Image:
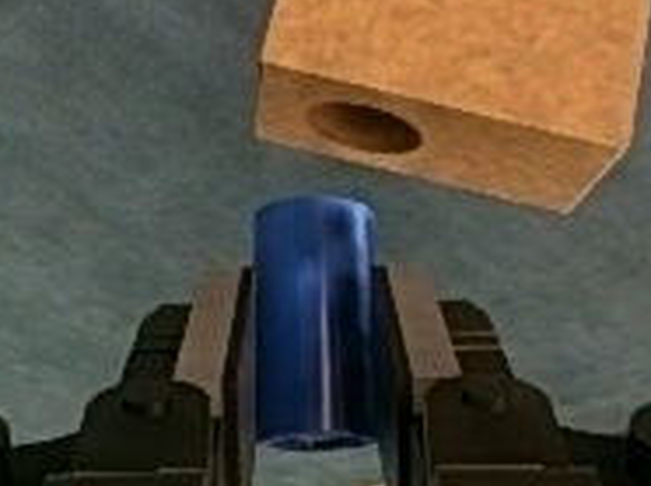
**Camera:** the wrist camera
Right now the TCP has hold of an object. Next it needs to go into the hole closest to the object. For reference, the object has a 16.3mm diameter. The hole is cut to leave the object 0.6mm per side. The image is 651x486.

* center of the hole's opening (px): (362, 129)
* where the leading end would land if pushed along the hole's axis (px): (338, 107)
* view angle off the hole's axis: 68.1 deg

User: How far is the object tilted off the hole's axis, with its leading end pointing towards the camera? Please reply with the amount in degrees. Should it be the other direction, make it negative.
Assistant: -1.4
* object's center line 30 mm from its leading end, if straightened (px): (257, 435)

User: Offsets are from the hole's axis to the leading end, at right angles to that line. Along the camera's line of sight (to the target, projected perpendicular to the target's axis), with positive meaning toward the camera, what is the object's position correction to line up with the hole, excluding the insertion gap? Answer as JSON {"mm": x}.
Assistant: {"mm": -5.8}
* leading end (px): (311, 215)
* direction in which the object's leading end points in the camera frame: [-0.02, -0.93, 0.36]
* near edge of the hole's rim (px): (368, 106)

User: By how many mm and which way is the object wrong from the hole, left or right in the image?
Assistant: 4.0 mm left

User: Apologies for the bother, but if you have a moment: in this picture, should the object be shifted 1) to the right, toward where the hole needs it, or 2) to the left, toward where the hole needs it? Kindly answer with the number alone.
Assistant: 1

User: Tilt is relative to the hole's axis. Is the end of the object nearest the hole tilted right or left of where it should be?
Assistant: left
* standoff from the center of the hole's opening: 16.2 mm
